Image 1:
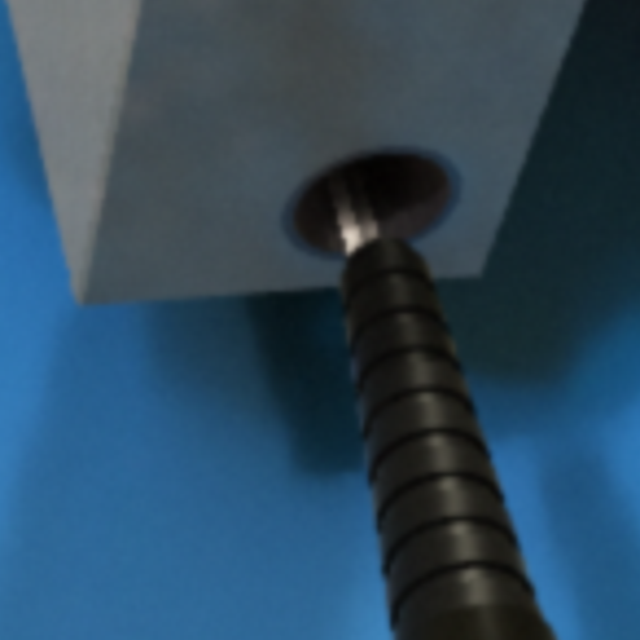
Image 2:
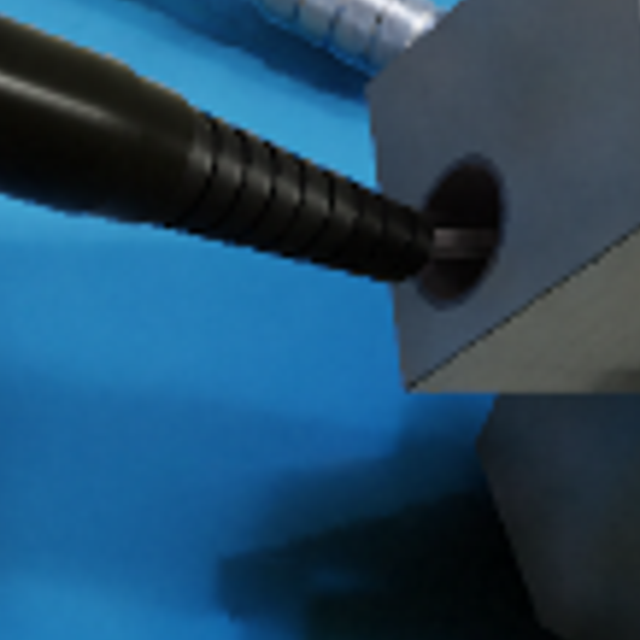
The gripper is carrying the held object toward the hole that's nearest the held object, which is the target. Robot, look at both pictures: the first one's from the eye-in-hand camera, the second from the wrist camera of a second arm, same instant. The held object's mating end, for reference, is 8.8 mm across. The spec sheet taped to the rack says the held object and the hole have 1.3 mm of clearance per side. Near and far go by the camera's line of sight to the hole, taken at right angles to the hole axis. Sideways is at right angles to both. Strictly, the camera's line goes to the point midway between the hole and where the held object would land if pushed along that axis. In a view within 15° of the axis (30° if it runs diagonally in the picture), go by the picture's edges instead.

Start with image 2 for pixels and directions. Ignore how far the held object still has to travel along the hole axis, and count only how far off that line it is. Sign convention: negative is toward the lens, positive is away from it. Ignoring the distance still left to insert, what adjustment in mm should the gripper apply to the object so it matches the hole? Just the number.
-2.1
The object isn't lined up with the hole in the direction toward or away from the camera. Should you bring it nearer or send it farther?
Nearer
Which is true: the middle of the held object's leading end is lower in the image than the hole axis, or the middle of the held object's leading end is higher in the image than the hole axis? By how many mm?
Lower, 1.6 mm
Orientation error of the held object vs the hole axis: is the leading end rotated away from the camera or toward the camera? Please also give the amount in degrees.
Away, 7°
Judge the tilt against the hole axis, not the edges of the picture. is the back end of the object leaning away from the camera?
no
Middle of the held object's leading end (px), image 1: (380,262)
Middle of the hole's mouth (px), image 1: (372,204)
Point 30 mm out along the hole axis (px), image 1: (479,574)
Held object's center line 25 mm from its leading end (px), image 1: (443,527)
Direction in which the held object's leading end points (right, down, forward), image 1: [-0.17, -0.75, 0.64]
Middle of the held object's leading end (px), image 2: (414,251)
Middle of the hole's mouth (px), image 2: (458,232)
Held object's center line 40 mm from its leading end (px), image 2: (116,147)
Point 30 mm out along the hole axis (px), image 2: (201,227)
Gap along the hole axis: 3.1 mm
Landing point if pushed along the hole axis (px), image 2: (439,251)
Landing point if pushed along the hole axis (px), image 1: (370,227)
